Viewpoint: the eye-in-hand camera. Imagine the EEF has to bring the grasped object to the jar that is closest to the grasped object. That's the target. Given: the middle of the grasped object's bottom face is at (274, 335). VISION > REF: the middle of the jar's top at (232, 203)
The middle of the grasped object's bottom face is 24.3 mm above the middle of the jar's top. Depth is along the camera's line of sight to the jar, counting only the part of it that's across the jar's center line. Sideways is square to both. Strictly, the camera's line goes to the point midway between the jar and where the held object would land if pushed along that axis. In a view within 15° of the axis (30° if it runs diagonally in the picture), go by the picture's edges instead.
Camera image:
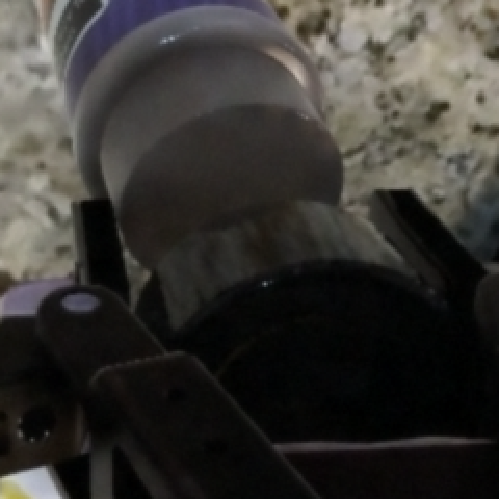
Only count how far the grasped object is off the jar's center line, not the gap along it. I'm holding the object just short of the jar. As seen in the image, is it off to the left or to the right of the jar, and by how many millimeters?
To the left, 2.5 mm
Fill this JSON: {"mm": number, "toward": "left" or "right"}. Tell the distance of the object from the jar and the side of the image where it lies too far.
{"mm": 2.5, "toward": "left"}
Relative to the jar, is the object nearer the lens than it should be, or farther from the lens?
Farther
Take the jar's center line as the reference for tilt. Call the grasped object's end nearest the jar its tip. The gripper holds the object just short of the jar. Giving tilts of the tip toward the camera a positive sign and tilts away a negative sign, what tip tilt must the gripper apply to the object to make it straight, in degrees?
+17°
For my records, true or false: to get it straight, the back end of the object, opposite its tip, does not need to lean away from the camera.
False
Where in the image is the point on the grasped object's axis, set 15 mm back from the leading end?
(300, 388)
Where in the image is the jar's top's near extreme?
(194, 116)
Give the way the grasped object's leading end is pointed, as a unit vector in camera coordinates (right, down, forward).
[-0.05, -0.41, 0.91]
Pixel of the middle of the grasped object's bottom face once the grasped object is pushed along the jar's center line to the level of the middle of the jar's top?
(231, 237)
